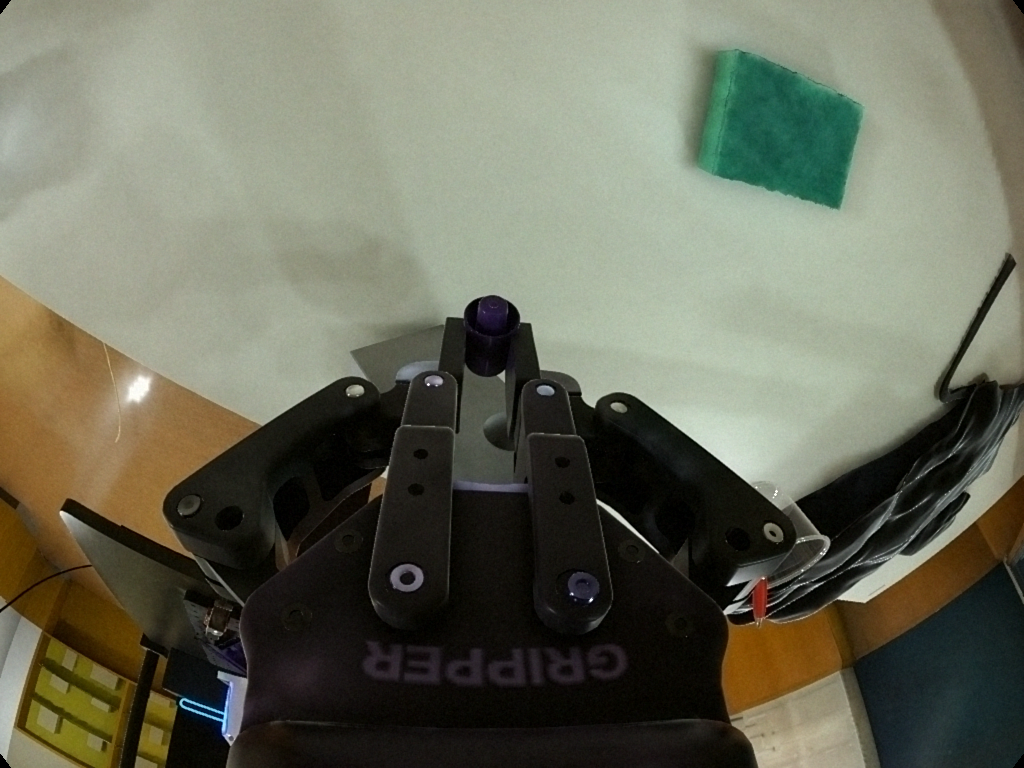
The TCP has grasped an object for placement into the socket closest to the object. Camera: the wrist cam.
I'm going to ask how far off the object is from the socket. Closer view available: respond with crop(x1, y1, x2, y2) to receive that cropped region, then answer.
crop(350, 210, 600, 460)
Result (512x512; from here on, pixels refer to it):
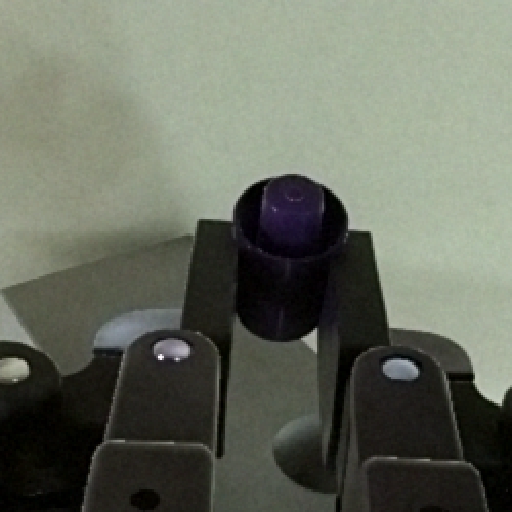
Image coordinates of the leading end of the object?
[279, 305]
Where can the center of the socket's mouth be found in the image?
[328, 452]
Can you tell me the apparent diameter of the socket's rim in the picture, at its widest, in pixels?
112
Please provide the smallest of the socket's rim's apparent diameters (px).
79
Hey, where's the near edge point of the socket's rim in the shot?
[324, 493]
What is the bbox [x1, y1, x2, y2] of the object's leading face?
[233, 270, 324, 343]
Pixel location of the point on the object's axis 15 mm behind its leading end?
[286, 252]
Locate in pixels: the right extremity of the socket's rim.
[384, 460]
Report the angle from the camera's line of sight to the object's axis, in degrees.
36.6
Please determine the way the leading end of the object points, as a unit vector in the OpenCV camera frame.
[-0.13, 0.55, 0.83]
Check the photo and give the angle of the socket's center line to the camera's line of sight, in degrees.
45.2
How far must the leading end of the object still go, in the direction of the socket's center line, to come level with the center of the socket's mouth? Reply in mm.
31 mm
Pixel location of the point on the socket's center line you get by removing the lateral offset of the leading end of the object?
[350, 328]
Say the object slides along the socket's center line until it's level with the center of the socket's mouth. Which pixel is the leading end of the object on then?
[265, 430]
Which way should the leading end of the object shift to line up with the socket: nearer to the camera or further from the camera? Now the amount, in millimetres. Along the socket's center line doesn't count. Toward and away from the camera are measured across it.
4 mm nearer
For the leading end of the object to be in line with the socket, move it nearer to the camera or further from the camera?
Nearer
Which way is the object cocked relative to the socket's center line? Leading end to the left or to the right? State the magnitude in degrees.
1.5° left
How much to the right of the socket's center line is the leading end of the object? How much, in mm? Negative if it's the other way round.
-13
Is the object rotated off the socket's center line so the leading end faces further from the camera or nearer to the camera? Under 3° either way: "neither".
Further
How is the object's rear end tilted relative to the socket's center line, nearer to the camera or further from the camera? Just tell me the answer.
Nearer
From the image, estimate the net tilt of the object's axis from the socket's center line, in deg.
17.4
